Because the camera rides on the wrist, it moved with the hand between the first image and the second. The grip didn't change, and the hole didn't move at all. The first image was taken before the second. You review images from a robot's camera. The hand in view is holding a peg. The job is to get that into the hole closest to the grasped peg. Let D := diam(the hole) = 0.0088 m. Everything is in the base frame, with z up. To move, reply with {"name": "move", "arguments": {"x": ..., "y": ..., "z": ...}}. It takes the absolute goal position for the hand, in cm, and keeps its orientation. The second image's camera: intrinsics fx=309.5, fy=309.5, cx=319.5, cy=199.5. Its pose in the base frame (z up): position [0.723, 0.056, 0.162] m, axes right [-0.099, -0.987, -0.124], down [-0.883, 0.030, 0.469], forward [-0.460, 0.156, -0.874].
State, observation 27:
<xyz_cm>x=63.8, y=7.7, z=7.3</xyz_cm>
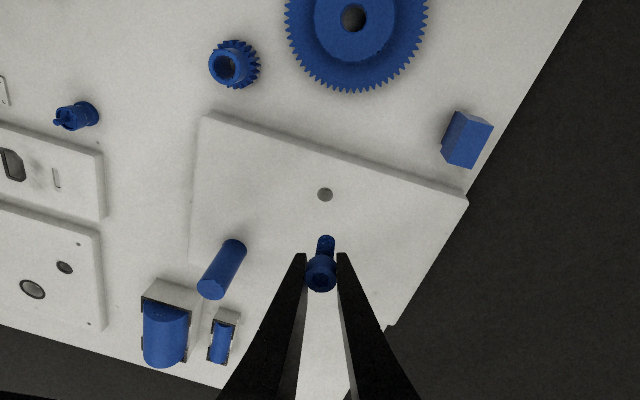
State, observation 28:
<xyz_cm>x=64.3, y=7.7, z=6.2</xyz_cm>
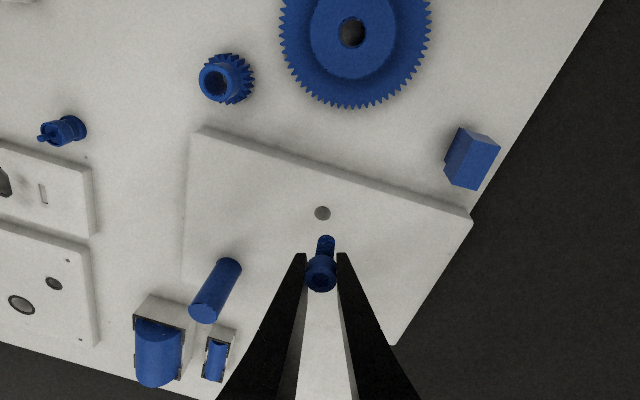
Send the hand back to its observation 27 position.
{"name": "move", "arguments": {"x": 63.8, "y": 7.7, "z": 7.3}}
